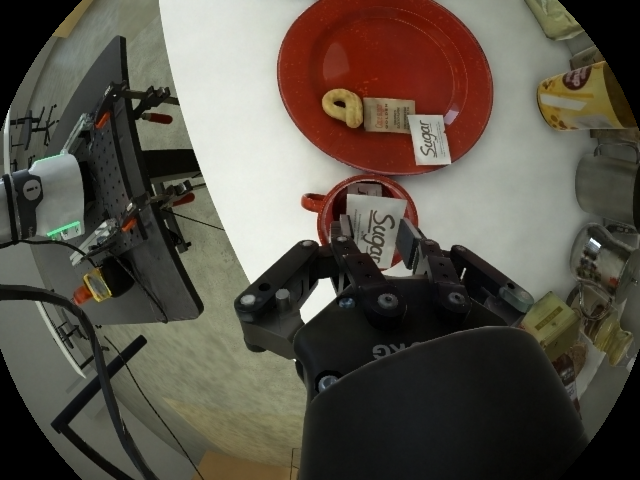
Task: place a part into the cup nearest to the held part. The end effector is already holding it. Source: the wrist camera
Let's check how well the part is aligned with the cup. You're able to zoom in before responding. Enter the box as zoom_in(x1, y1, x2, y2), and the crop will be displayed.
zoom_in(290, 120, 480, 310)
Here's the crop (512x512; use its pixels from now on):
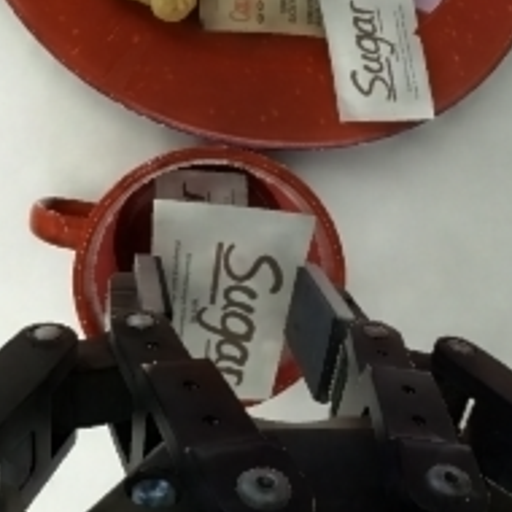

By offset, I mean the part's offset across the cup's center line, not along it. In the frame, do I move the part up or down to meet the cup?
down

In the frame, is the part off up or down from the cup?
up

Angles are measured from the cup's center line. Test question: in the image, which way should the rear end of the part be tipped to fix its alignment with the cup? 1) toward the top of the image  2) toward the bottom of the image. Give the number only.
1

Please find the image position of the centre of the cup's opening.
[210, 288]

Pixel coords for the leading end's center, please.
[217, 312]

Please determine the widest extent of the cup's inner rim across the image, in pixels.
253

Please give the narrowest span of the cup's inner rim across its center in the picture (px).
246

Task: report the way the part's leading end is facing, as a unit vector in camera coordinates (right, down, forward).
[0.12, -0.55, 0.83]

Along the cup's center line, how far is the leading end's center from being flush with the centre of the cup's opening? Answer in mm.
Can't tell exactly from this far: about 19 to 40 mm. A closer look would settle it.

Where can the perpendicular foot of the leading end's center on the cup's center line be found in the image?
[215, 319]

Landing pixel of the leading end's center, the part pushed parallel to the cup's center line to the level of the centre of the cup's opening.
[211, 282]

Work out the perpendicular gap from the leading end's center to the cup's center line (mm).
1.9
